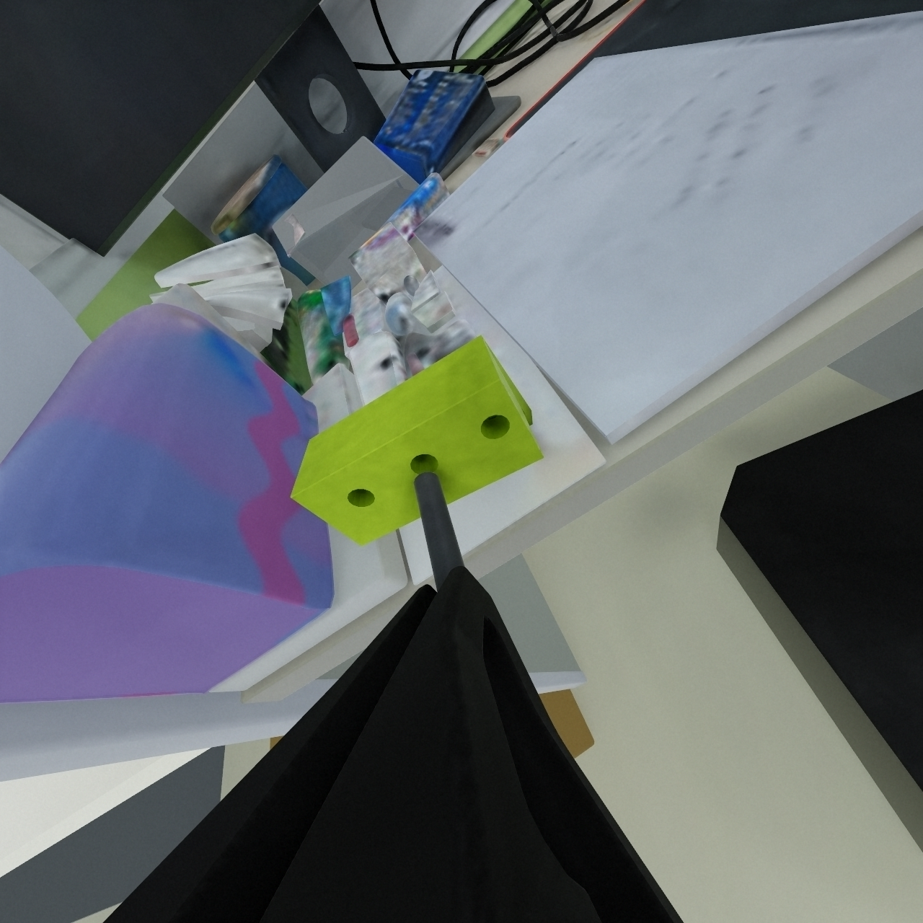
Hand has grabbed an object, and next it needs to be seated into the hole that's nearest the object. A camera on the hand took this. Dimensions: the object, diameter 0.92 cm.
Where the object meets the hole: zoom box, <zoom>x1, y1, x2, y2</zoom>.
<zoom>360, 440, 520, 600</zoom>
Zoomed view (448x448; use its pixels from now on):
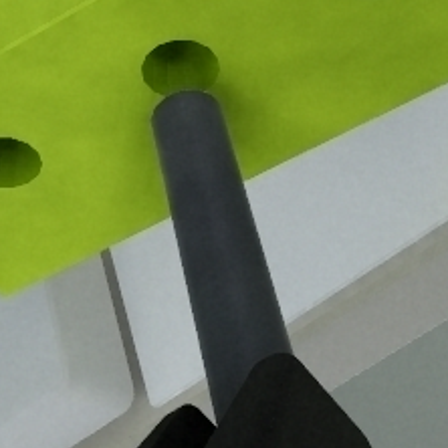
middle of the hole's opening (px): x=180, y=69
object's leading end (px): x=185, y=112
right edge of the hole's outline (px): x=220, y=67
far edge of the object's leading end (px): x=186, y=136
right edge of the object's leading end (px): x=220, y=106
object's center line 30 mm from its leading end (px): x=236, y=314
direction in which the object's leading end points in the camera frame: [-0.25, -0.67, 0.70]
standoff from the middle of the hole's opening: 3 mm
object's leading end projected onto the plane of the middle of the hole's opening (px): x=184, y=95

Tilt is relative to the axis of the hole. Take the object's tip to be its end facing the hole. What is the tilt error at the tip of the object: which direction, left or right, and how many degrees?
Left, 8°

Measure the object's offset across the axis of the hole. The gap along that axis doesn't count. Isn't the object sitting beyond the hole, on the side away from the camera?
Yes

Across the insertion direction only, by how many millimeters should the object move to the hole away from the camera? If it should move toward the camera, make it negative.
-4 mm

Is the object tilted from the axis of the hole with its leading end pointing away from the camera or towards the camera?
towards

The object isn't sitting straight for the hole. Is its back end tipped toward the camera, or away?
Away
